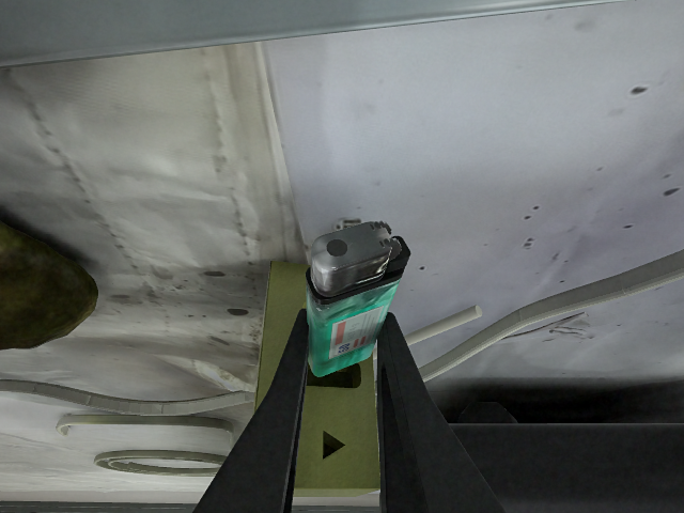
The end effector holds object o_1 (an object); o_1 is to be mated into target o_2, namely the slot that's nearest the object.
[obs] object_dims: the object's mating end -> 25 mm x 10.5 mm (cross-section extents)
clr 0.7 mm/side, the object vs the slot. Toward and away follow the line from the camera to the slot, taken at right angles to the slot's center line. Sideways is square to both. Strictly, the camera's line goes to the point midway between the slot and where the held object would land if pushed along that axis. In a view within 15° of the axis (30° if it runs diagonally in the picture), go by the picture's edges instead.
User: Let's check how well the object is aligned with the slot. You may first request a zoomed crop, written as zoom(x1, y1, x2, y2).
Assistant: zoom(240, 200, 470, 430)
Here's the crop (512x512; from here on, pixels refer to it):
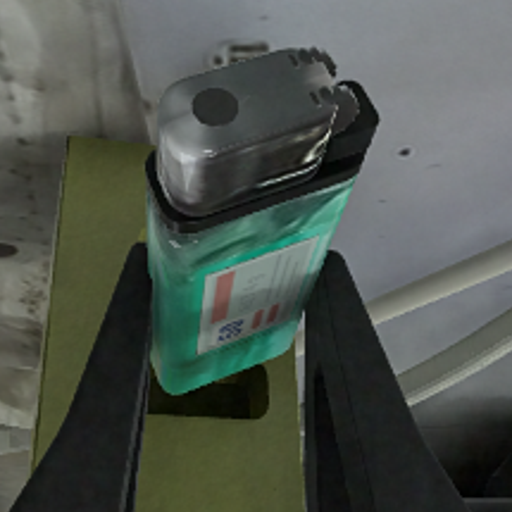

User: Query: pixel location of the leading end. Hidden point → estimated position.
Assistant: (221, 347)

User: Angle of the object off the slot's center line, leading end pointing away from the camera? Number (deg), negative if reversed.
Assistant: +6.4

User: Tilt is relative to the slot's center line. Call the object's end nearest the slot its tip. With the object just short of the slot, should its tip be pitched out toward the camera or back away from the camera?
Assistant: Out toward the camera

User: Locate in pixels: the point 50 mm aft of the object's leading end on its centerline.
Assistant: (245, 220)

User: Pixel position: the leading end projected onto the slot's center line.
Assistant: (218, 357)

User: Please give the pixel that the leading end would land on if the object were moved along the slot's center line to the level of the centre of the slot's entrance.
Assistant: (203, 376)

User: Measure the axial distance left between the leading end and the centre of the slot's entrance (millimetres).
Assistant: 15.1 mm

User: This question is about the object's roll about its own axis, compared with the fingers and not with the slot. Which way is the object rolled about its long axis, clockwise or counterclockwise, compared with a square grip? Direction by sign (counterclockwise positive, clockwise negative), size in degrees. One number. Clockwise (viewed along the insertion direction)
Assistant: +23.8

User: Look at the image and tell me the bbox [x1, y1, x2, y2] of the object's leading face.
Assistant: [150, 303, 290, 395]

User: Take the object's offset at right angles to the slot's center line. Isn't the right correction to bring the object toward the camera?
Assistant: Yes

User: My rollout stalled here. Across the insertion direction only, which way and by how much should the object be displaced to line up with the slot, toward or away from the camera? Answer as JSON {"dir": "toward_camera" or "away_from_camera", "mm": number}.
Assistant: {"dir": "toward_camera", "mm": 1.8}

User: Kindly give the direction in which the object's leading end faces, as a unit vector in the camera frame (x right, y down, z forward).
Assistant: [-0.07, 0.54, 0.84]

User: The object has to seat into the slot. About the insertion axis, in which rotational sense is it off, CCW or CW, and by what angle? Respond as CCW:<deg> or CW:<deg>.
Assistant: CCW:22.2

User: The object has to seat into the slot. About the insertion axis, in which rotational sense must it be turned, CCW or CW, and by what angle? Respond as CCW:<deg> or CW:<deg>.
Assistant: CW:22.2

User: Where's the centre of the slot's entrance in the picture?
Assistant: (201, 385)

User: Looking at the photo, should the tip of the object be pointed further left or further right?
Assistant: It should be pointed further left.
